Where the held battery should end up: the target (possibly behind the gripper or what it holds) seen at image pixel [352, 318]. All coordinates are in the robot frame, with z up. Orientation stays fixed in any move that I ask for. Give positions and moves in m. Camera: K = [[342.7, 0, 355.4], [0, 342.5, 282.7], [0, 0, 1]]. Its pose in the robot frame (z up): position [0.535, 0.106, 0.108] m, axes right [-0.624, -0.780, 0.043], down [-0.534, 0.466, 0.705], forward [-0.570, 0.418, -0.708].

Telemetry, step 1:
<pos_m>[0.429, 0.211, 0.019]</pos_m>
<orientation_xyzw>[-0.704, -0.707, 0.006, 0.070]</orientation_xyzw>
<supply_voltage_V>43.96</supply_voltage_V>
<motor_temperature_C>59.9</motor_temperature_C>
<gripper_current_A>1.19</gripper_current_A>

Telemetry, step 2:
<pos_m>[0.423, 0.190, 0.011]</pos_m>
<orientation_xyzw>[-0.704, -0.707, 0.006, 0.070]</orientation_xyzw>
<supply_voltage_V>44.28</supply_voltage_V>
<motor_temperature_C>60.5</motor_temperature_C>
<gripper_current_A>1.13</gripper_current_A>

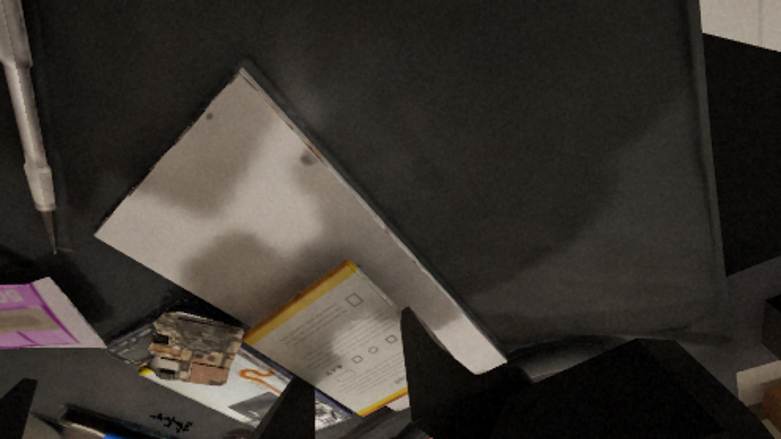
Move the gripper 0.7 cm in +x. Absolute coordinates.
[0.430, 0.190, 0.011]

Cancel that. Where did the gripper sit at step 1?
[0.429, 0.211, 0.019]
